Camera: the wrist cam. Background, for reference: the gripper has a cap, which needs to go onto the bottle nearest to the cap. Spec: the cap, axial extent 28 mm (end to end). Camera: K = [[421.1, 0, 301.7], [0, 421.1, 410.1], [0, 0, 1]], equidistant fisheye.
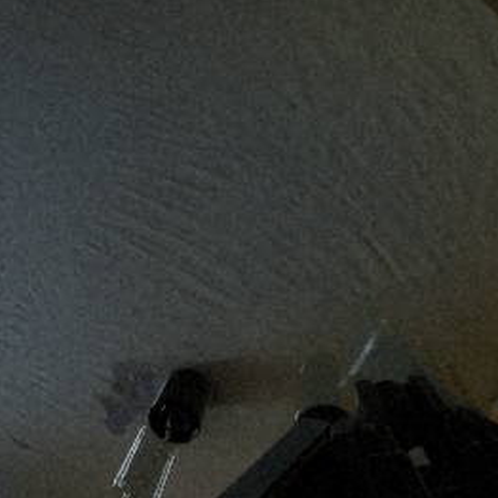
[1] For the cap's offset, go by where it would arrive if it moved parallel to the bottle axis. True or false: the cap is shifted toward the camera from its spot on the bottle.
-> False

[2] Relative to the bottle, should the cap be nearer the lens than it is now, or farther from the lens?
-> Nearer

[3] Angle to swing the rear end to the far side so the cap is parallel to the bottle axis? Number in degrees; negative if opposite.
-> -1

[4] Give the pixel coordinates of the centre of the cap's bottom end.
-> [385, 399]

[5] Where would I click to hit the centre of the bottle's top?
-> [379, 378]

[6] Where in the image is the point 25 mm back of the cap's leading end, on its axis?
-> [397, 433]

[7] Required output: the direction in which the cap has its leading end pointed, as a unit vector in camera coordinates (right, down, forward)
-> [-0.03, -0.56, 0.83]

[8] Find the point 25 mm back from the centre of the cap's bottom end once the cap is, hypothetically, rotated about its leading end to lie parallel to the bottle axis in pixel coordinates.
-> [394, 433]

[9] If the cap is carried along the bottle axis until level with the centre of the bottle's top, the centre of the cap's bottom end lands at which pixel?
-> [381, 385]
